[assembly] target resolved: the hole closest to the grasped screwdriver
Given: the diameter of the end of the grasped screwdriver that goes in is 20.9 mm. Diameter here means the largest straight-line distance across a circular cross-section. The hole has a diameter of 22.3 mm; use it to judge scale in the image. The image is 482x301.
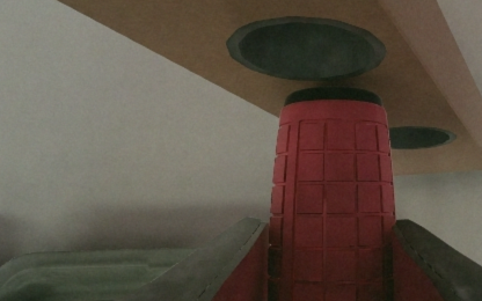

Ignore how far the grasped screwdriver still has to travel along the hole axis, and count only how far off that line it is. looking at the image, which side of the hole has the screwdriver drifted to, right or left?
right
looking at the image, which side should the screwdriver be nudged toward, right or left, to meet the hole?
left
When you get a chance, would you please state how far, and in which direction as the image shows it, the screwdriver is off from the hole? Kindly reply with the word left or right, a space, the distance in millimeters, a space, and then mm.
right 5 mm
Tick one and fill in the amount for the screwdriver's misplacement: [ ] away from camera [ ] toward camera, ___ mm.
Away from camera, 10 mm
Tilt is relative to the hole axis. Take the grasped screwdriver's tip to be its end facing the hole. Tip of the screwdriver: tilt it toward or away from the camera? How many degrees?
Away, 7°
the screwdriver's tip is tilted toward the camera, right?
yes
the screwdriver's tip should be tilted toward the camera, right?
no
